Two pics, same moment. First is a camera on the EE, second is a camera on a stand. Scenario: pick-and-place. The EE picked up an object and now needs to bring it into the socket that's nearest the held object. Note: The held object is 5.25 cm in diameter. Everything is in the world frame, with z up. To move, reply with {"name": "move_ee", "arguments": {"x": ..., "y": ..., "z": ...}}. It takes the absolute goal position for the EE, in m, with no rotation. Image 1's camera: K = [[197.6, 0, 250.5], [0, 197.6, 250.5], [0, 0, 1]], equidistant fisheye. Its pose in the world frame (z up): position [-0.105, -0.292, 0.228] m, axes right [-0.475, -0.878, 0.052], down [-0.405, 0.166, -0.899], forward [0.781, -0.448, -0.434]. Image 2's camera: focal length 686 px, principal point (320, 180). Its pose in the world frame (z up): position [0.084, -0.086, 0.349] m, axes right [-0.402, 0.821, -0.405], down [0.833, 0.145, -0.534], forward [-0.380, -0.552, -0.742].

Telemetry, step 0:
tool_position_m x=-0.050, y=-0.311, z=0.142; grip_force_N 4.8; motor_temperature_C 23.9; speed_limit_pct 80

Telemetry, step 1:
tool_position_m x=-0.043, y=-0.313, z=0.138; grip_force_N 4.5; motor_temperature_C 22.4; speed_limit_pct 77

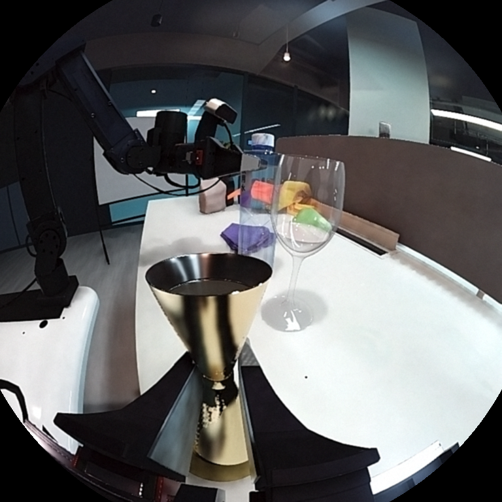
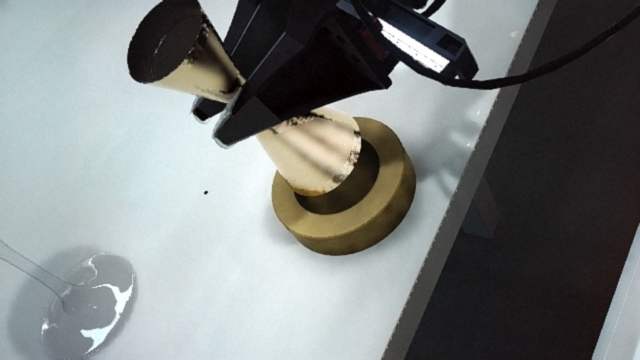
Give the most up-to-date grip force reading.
4.5 N
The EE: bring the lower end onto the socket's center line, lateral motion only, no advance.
{"name": "move_ee", "arguments": {"x": -0.039, "y": -0.308, "z": 0.138}}
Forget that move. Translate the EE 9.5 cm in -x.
{"name": "move_ee", "arguments": {"x": -0.138, "y": -0.313, "z": 0.138}}
